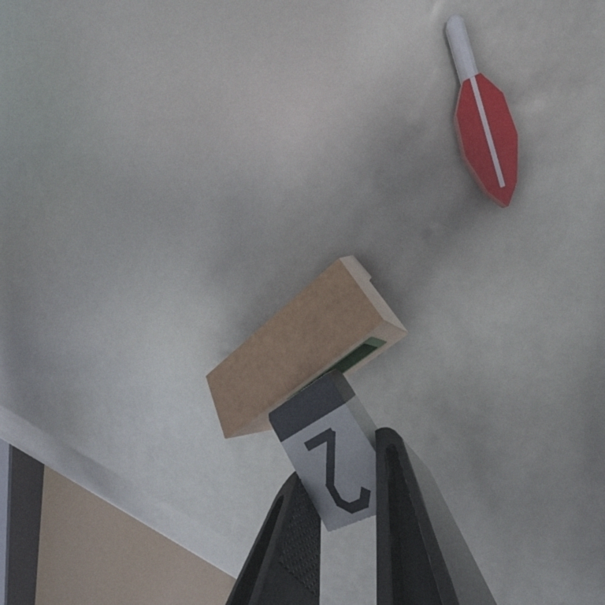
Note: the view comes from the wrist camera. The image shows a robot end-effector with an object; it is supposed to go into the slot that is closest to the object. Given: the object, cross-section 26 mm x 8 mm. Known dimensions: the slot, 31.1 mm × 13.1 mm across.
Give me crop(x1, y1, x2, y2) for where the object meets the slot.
crop(150, 240, 490, 580)
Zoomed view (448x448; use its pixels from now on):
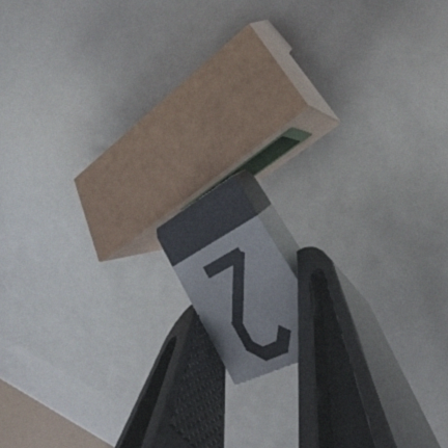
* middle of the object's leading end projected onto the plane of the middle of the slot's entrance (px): (190, 181)
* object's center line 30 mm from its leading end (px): (275, 330)
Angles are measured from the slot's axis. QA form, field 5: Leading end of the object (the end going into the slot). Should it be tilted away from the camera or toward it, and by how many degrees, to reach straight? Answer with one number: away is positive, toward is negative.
13°
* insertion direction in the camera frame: [-0.43, -0.75, 0.50]
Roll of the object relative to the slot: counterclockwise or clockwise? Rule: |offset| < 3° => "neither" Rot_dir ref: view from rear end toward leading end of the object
counterclockwise
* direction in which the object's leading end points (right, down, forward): [-0.52, -0.80, 0.29]
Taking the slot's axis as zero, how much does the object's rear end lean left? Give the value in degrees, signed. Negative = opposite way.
-4
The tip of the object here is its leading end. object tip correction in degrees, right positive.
4
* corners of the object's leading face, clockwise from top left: (153, 230), (232, 175), (248, 167), (172, 219)
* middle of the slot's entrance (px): (246, 172)
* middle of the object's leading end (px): (199, 199)
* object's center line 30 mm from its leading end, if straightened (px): (267, 343)
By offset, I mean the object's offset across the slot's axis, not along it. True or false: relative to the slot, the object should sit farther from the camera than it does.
True
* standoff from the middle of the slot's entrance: 5 mm
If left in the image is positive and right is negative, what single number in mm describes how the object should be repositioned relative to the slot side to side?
-13 mm
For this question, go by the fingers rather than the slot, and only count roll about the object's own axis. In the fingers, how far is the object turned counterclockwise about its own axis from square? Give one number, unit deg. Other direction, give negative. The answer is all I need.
6
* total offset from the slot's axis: 20 mm
